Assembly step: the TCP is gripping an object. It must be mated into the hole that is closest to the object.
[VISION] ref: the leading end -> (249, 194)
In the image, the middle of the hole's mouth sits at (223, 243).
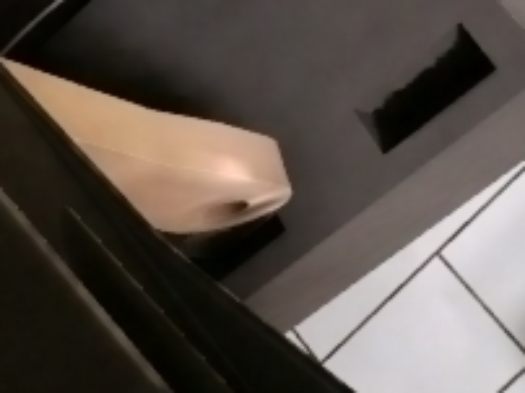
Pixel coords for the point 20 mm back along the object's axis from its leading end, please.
(185, 175)
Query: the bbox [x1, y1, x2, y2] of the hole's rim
[163, 182, 286, 304]
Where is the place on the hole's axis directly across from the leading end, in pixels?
(197, 242)
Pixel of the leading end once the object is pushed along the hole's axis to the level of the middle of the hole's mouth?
(274, 196)
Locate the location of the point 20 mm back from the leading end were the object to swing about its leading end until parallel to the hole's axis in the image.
(182, 186)
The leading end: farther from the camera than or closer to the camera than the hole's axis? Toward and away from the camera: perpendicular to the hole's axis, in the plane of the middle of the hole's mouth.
Closer
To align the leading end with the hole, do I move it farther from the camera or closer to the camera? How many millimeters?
9 mm farther
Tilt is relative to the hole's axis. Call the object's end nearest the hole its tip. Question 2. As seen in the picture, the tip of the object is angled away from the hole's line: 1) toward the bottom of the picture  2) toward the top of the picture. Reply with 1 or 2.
1
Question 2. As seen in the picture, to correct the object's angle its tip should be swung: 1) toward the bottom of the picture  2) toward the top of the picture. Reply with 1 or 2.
2
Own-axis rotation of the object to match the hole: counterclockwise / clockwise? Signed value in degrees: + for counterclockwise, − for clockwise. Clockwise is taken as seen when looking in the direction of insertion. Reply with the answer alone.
+15
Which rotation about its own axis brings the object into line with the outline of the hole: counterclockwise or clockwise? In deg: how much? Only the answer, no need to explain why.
15° counterclockwise
